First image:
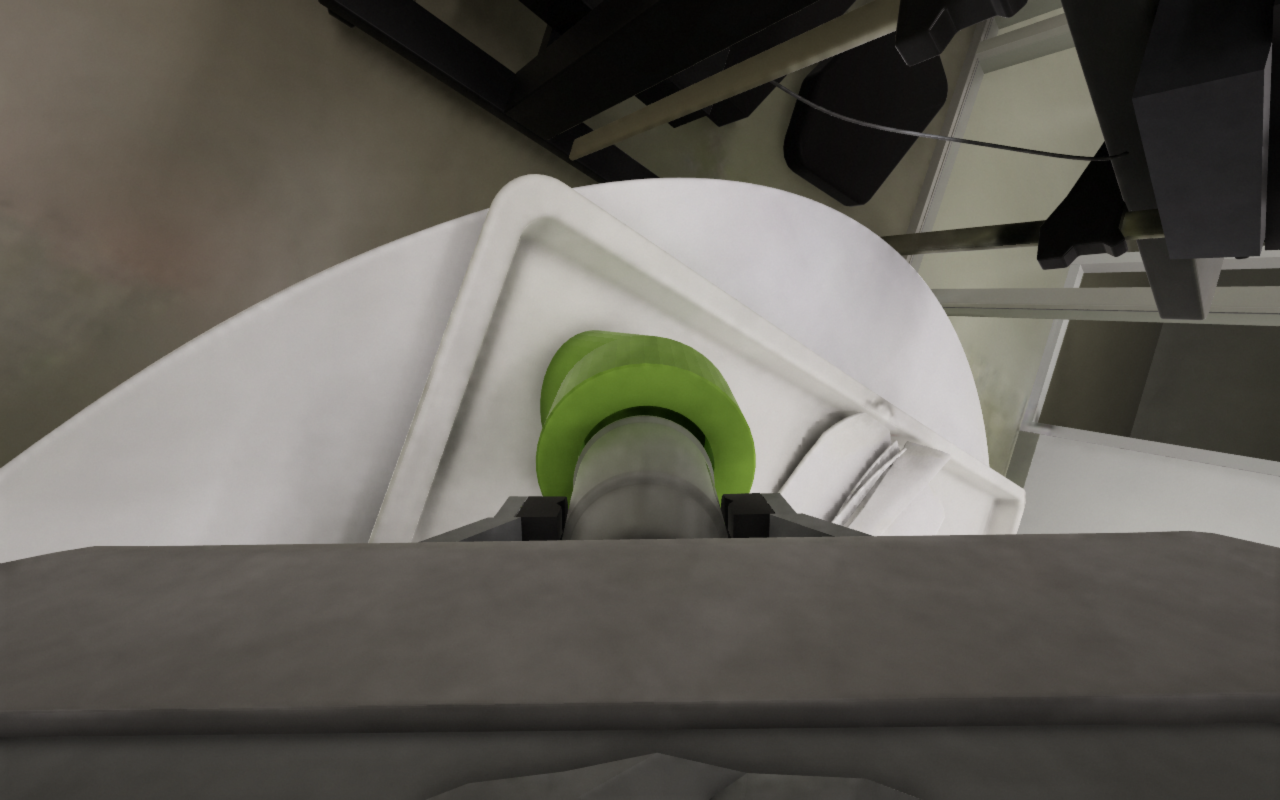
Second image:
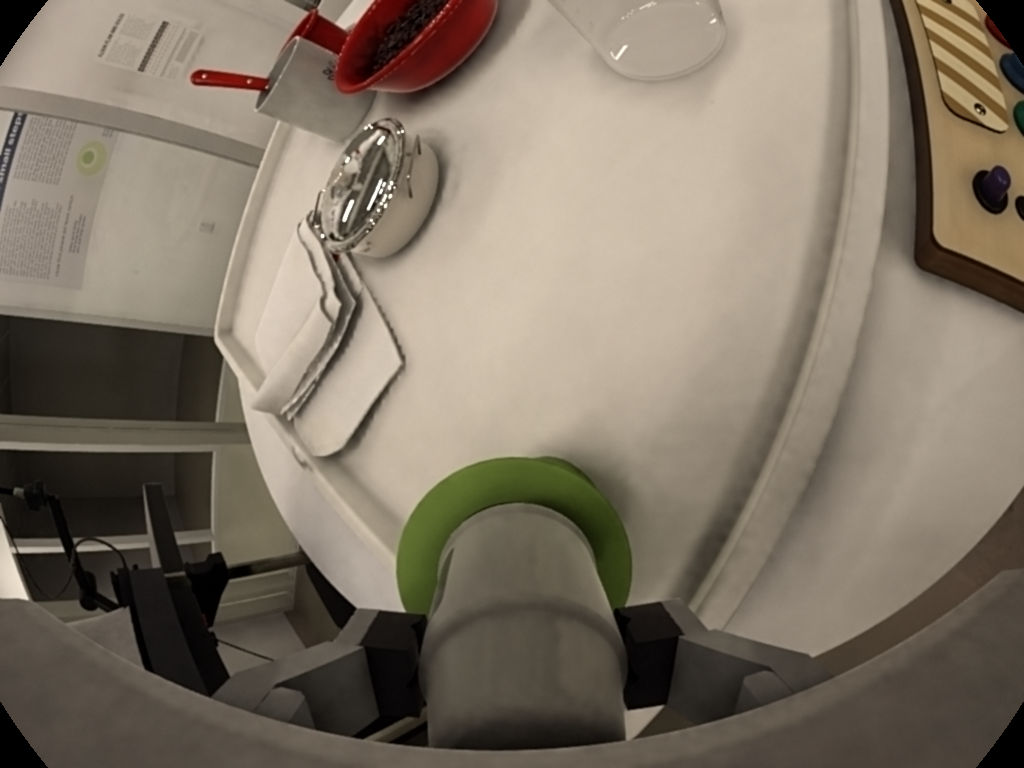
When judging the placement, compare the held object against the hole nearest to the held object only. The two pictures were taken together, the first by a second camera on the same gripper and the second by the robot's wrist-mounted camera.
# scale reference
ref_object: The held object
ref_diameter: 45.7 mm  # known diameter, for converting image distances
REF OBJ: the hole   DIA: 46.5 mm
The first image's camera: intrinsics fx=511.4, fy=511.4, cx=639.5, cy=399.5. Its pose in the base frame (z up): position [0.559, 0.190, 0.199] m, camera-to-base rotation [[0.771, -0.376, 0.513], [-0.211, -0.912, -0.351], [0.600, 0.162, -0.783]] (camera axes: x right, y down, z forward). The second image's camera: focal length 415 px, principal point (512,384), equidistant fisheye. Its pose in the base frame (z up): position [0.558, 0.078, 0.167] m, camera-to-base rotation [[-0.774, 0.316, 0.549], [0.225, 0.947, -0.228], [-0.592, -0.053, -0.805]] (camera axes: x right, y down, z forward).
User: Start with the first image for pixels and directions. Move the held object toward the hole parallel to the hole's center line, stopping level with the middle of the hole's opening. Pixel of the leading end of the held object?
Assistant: (643,472)
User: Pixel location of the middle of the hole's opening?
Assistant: (645,469)
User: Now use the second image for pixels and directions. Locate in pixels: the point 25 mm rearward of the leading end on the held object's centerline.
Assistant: (519,618)
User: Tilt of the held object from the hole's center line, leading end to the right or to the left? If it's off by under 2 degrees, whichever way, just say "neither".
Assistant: neither
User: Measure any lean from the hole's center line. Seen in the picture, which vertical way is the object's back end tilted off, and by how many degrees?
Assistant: Down, 12°
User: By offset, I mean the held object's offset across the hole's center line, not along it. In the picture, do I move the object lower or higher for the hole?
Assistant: Move it lower in the picture.
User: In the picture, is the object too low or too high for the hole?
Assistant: It's too high in the picture.
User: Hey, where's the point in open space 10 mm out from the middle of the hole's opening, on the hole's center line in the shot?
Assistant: (514,583)
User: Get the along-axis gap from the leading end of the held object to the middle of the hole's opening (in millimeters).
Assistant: 6.9
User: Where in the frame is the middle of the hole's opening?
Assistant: (514,575)
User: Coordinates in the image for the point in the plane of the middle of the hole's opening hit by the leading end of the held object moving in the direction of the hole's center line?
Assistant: (517,571)
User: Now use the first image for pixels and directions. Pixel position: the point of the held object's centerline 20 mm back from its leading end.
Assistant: (644,505)
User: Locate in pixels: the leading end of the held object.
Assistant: (643,483)
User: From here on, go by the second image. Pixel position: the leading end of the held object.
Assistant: (517,576)
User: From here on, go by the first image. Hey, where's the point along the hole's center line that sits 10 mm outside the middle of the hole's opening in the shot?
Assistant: (646,484)
